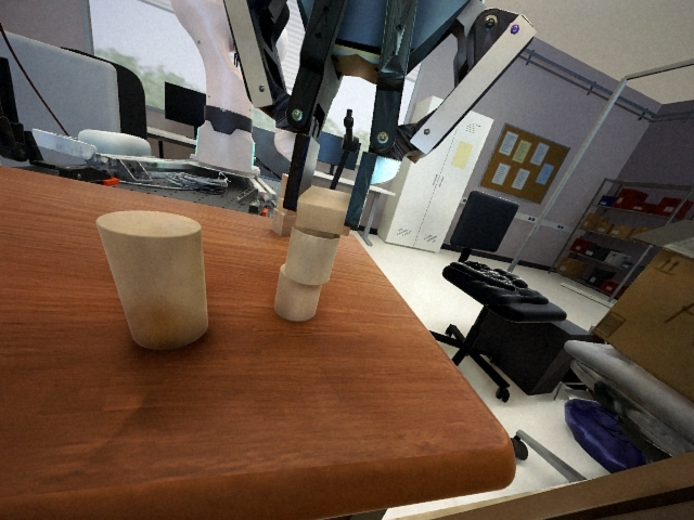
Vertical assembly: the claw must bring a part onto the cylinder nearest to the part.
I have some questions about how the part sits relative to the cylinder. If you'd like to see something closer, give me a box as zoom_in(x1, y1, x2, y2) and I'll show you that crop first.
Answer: zoom_in(270, 140, 380, 250)
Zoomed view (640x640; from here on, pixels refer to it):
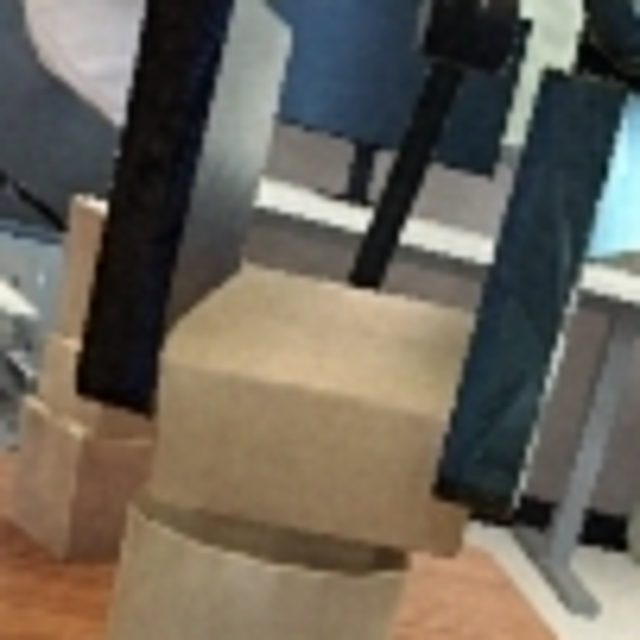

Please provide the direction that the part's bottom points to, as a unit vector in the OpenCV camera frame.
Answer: [-0.21, 0.80, 0.56]

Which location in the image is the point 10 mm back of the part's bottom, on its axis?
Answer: (331, 376)

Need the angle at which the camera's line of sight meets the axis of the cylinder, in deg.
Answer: 75

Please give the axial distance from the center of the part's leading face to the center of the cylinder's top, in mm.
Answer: 6.2

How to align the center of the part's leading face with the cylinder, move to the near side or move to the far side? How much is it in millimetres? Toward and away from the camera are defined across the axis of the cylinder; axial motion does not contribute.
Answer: Can't tell exactly from this view: somewhere between 10.0 mm to the near side and 1.0 mm to the far side. A closer look or another angle would help.

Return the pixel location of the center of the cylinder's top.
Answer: (276, 523)

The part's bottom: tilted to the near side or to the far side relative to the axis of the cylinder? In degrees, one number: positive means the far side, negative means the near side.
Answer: 14

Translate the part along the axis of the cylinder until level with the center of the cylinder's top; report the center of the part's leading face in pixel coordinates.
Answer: (302, 524)

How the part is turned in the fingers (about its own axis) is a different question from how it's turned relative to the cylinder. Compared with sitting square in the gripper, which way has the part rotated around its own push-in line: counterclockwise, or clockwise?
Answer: It has rotated counterclockwise, by 10 degrees.
